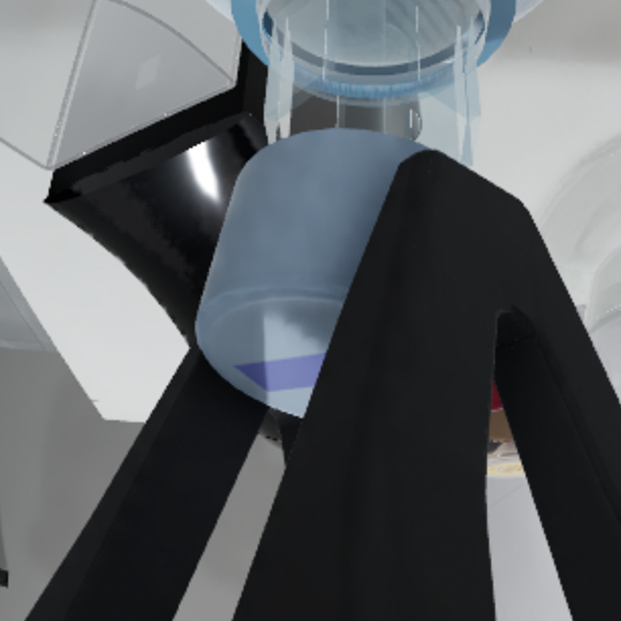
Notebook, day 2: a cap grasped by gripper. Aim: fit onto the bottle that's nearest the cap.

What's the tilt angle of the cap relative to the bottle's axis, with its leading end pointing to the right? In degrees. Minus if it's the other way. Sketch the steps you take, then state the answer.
Leading end at (365, 225)
10 mm back along its center line: (349, 305)
If it were straight, that would be at (364, 313)
The difference has a component of 15.7 px to the left
At about 10.17 px/mm, that's 15.7 / 10.17 = 1.5 mm
Its rear end leans asin(1.5 / 10) = 9° that way, so its leading end points to the right
Answer: +9

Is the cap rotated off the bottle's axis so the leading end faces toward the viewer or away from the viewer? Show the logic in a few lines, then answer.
Leading end at (365, 225)
10 mm back along its center line: (349, 305)
If it were straight, that would be at (364, 313)
The difference has a component of 5.6 px toward the viewer
At about 4.1 px/mm, that's 5.6 / 4.1 = 1.4 mm
Its rear end leans asin(1.4 / 10) = 8° that way, so its leading end points away from the viewer
Answer: Away

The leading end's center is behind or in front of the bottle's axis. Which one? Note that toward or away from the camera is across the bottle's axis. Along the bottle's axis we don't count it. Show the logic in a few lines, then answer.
Leading end at (365, 225), bottle at (372, 141)
Gap along the axis ≈ 5.7 mm
Pushed straight on, it lands at (366, 179)
Its miss has a component of 38.0 px away from the viewer
Scale that way ≈ 5.37 px/mm
Offset = 38.0 / 5.37 = 7.1 mm
Answer: Behind
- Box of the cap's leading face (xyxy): [234, 128, 502, 300]
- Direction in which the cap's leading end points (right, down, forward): [0.15, -0.79, 0.60]
